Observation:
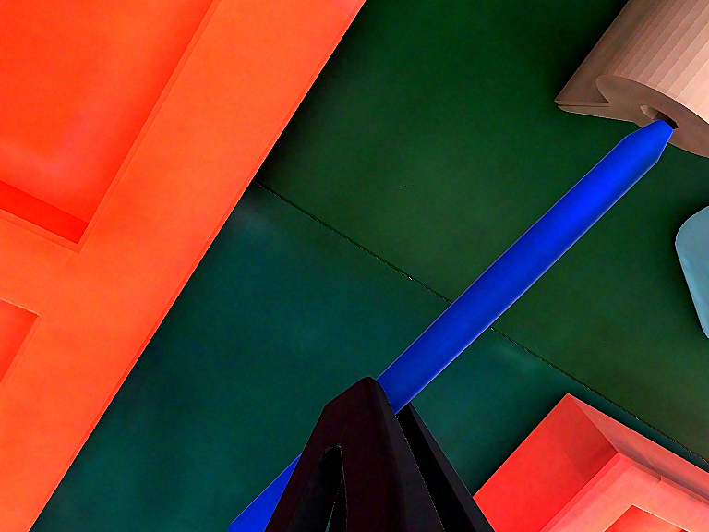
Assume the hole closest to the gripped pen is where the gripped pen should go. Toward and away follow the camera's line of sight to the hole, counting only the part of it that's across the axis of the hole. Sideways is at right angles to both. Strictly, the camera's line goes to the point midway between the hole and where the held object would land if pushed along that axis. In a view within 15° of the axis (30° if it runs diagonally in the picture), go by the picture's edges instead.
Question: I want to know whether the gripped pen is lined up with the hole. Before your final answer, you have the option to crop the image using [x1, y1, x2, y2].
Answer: [489, 40, 709, 260]
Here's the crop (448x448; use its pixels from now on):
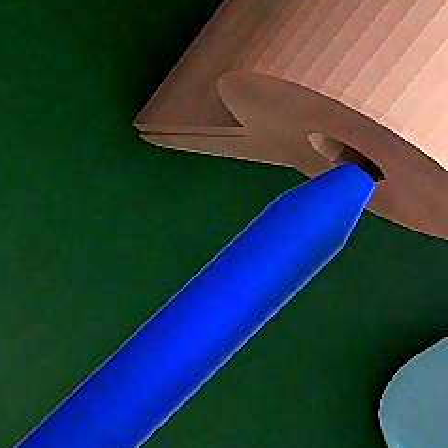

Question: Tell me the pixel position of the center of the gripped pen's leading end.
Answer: (359, 174)

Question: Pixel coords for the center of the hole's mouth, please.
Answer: (345, 157)

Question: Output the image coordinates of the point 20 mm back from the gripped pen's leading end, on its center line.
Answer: (172, 354)

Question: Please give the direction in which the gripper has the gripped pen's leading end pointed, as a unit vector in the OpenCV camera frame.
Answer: [0.64, -0.71, -0.28]

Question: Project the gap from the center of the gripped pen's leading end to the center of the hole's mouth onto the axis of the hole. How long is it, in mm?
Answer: 3 mm

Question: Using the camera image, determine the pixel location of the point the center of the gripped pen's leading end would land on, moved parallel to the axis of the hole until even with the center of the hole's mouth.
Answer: (384, 143)

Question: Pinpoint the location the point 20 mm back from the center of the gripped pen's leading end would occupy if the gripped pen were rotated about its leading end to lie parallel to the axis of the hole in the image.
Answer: (195, 372)

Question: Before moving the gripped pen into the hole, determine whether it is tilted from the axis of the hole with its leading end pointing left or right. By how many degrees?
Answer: 7 degrees right

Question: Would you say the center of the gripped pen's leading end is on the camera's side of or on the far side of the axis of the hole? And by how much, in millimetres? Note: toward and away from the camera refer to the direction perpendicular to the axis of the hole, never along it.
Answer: 9 mm to the camera's side

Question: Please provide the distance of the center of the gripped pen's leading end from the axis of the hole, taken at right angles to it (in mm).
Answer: 9
